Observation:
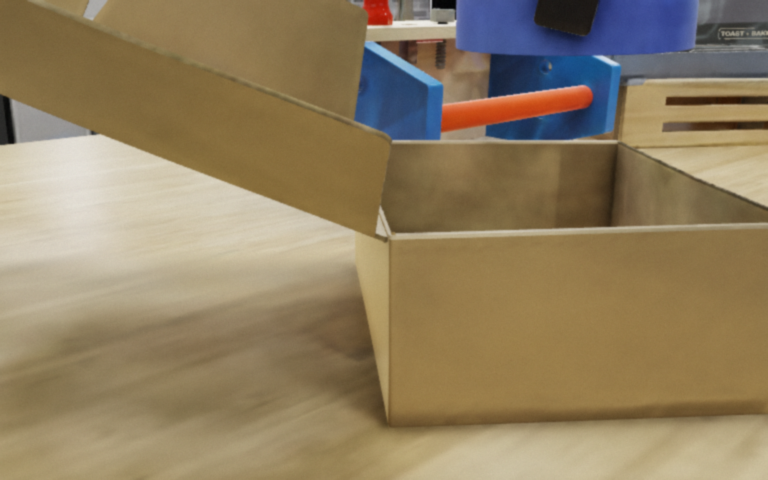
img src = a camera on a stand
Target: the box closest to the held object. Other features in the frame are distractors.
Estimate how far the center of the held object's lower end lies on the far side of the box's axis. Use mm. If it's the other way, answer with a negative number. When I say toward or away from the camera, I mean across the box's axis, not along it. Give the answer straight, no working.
+26
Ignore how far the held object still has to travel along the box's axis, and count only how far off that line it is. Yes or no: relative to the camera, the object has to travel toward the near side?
Yes
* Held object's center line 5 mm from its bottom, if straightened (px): [573, 34]
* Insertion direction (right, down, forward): [-0.02, 0.95, 0.30]
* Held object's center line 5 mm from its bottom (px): [572, 34]
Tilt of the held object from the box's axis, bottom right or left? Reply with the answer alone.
Right
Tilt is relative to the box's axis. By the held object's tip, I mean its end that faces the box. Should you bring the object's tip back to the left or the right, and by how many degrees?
The left, 2.4°
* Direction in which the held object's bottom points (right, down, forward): [0.02, 0.95, 0.30]
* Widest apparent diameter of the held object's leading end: 239 px
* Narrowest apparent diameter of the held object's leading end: 17 px
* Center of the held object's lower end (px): [571, 46]
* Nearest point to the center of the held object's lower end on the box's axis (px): [537, 49]
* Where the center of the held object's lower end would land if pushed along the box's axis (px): [560, 167]
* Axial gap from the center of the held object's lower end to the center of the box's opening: 55 mm
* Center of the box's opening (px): [527, 177]
